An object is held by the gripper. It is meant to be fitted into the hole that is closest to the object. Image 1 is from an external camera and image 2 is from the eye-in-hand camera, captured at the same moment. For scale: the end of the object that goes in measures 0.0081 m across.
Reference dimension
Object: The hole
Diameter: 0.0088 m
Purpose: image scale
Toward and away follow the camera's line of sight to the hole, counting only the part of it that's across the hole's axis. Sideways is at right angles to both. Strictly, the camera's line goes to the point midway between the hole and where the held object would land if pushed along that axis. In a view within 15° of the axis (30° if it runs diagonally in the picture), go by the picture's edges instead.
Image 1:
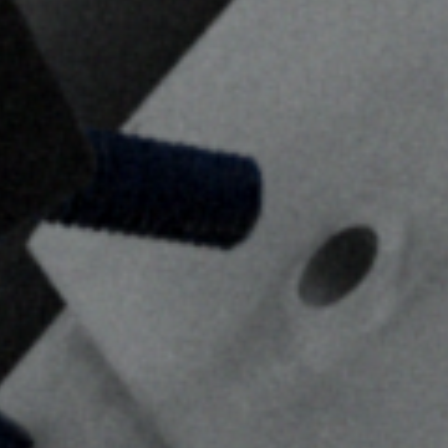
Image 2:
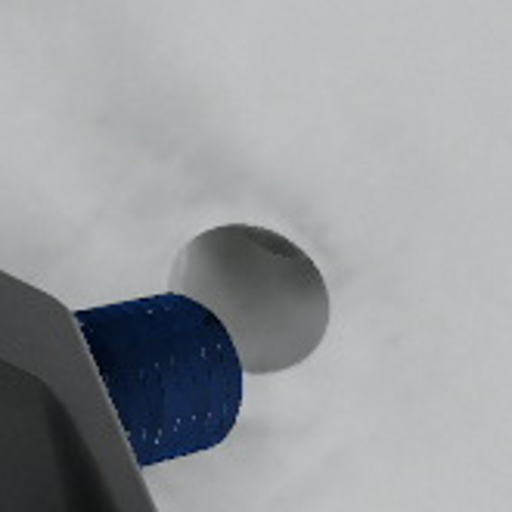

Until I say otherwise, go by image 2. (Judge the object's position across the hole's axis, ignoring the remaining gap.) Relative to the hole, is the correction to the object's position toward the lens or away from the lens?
Away from the lens

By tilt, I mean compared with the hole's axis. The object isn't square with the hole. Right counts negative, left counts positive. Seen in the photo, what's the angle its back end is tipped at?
29°

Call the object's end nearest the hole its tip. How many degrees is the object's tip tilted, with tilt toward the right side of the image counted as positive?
29°

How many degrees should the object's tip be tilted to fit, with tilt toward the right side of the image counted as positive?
-29°

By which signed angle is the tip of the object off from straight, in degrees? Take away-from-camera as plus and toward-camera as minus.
+7°

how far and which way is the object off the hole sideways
2 mm left

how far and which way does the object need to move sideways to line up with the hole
2 mm right
